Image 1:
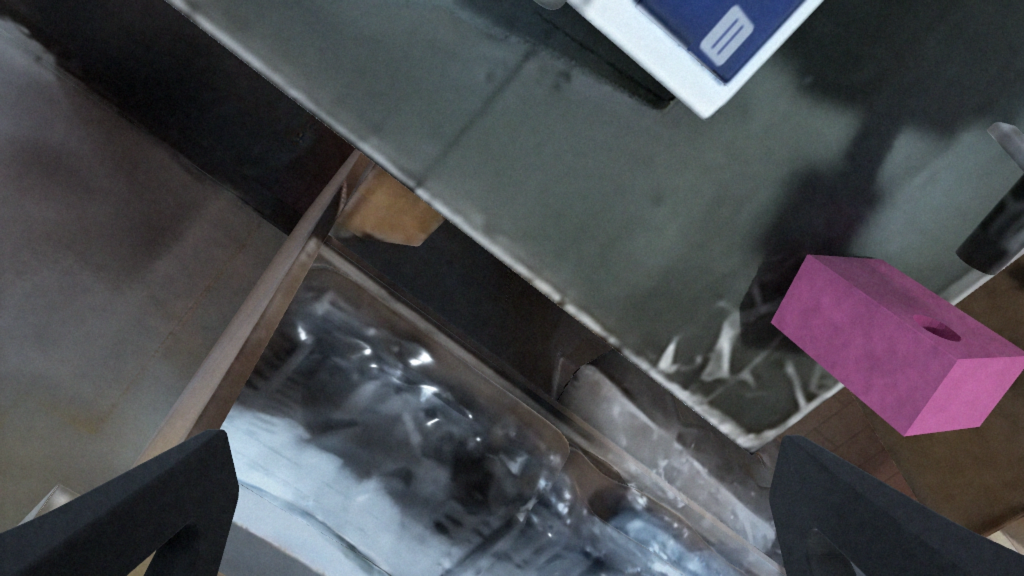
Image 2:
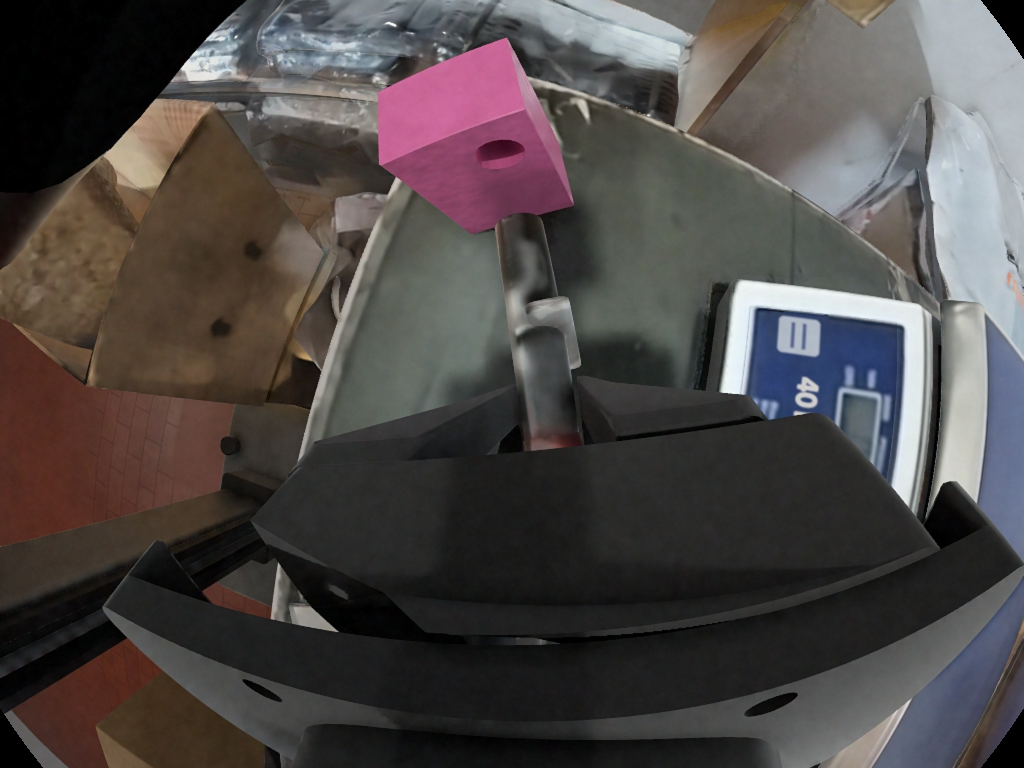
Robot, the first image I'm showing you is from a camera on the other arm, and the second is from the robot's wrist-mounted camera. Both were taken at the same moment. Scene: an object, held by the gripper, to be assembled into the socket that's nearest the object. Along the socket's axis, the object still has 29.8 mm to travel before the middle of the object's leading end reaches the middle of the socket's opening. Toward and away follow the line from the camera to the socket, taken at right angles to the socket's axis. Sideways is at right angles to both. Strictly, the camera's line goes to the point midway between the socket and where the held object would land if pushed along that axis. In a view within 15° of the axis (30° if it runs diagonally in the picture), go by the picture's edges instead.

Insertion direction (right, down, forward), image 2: [-0.15, -0.99, 0.06]
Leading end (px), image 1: (975, 262)
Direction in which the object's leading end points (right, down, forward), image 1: [-0.31, 0.74, 0.60]
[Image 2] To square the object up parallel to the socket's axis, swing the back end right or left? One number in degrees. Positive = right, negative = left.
+1
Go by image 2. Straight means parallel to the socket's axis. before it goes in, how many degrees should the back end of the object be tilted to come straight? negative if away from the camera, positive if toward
-10°
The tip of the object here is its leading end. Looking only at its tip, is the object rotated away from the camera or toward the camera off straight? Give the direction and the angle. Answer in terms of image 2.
Away from the camera, 10°
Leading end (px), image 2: (518, 225)
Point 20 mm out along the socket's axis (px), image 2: (507, 201)
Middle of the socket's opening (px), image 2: (499, 154)
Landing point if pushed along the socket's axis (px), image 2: (505, 154)
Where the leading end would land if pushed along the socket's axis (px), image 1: (932, 326)
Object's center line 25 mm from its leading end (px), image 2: (529, 291)
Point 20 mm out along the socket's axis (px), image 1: (965, 285)
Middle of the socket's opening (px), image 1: (937, 327)
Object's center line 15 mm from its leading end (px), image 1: (1004, 231)
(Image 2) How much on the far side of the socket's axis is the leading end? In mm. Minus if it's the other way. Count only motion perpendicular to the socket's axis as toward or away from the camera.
+0.3
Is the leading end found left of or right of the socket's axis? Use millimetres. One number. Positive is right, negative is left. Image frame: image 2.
+2.1
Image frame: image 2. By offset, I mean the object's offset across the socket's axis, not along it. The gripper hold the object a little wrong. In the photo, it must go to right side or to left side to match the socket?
Left side
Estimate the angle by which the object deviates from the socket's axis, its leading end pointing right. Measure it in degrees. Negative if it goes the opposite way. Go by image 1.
-8
